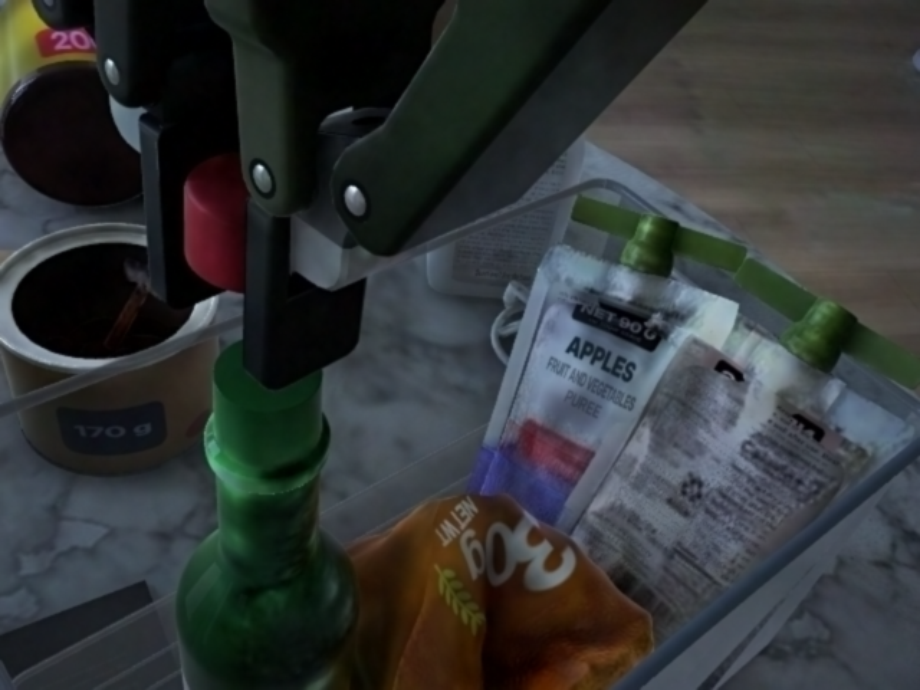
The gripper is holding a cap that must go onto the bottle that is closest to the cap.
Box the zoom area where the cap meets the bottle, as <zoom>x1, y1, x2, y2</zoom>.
<zoom>100, 210, 380, 490</zoom>
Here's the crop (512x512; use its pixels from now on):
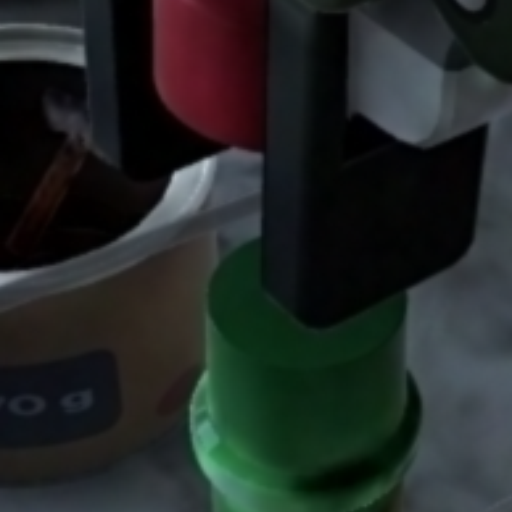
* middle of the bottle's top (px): (308, 294)
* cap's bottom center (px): (285, 81)
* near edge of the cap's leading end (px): (285, 158)
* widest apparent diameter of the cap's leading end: 258 px
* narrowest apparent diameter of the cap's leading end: 143 px
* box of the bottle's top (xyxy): [204, 226, 408, 368]
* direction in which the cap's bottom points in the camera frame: [-0.19, 0.75, 0.63]
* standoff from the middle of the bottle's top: 27.4 mm
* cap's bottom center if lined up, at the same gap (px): (308, 95)
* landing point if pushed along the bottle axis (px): (287, 281)
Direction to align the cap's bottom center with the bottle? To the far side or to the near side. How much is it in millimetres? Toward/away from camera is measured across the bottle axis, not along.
2.1 mm to the near side
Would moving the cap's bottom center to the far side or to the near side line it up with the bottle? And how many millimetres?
2.1 mm to the near side
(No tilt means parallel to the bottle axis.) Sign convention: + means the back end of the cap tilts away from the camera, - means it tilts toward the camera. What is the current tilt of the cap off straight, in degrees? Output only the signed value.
+3
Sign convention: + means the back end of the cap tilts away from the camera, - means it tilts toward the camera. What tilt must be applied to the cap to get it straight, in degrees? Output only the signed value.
-3
